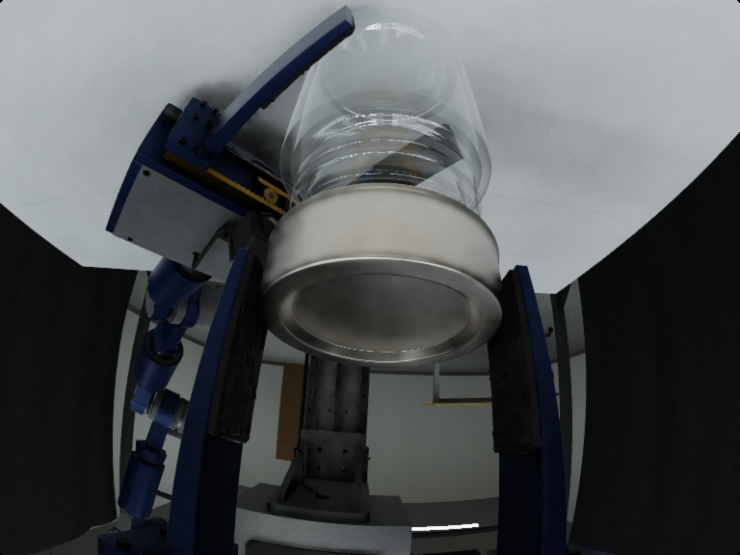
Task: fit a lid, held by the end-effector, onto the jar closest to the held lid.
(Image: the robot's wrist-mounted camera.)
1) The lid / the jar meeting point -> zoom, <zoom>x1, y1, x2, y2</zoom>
<zoom>220, 90, 570, 440</zoom>
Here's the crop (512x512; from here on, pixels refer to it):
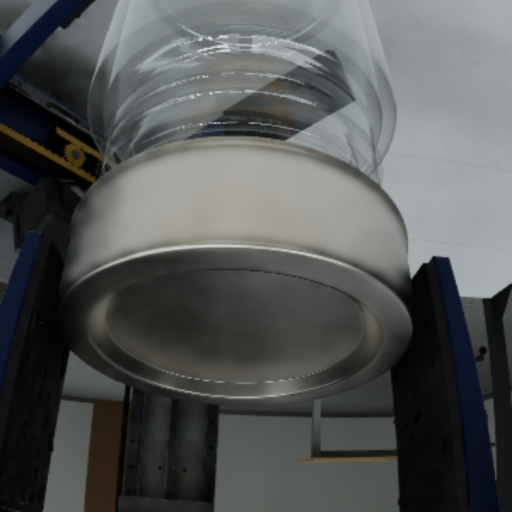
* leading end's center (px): [237, 266]
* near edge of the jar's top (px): [241, 119]
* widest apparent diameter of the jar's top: 281 px
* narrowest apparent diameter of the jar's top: 151 px
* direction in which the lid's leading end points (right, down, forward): [0.05, -0.83, 0.55]
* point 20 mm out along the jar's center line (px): [234, 304]
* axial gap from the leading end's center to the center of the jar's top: 9.1 mm
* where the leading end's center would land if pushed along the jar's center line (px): [239, 229]
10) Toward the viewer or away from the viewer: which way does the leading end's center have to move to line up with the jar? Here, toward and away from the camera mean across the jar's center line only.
toward
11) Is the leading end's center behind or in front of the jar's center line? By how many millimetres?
6.1 mm behind
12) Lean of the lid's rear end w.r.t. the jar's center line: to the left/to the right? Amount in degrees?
0°
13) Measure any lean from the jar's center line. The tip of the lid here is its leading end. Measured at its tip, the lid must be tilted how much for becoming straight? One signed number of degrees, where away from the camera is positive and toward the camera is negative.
-10°
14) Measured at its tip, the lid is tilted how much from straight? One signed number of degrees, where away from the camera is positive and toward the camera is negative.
+10°
